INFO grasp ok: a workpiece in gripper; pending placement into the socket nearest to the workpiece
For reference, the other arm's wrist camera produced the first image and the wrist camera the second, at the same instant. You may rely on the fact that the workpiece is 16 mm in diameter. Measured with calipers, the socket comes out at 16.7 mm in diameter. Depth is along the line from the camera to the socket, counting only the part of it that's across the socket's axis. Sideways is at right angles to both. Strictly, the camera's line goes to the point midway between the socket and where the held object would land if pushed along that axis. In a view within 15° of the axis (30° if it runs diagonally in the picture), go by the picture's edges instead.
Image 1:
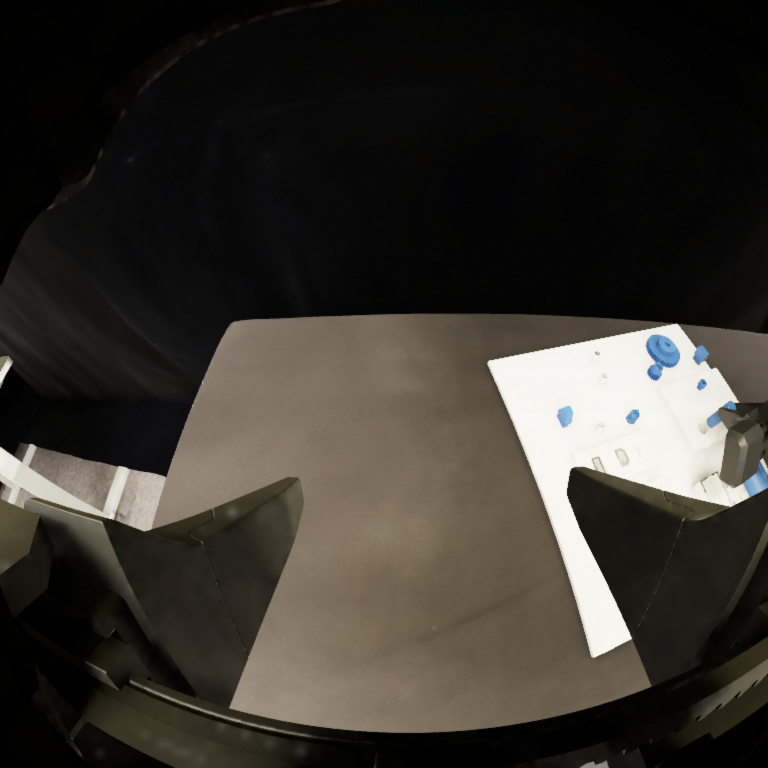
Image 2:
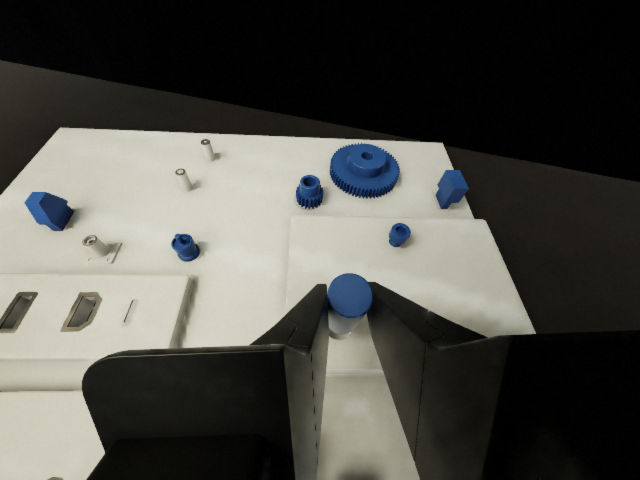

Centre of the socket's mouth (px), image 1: (702, 428)
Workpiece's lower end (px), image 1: (710, 422)
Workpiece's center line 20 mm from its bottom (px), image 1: (719, 416)
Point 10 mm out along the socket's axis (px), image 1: (706, 424)
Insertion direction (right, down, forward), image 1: [0.10, 0.60, 0.80]
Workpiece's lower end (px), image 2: (341, 318)
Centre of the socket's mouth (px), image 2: (338, 324)
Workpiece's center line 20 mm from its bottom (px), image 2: (344, 310)
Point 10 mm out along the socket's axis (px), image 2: (340, 319)
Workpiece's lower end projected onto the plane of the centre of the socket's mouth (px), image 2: (337, 328)
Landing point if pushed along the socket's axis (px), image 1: (702, 430)
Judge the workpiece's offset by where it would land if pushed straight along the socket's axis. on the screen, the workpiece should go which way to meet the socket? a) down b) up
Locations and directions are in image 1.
b
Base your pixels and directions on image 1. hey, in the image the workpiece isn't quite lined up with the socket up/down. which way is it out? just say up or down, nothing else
down
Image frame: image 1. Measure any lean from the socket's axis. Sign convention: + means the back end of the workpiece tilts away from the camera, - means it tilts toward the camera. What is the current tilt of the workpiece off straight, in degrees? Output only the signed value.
-5
